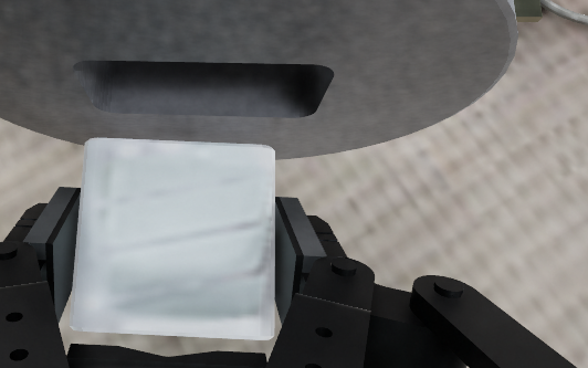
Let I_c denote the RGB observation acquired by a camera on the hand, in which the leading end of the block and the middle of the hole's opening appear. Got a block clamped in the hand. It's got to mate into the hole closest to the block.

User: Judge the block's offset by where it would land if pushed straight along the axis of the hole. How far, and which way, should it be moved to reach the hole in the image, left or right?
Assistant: 5 mm right

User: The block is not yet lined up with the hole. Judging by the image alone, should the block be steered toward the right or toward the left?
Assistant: Toward the right

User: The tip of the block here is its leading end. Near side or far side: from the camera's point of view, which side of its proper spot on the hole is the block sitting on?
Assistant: Far side

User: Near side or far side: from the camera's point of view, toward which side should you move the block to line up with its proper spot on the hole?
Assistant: Near side

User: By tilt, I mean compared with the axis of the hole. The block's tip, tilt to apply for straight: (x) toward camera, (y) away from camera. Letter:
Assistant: y
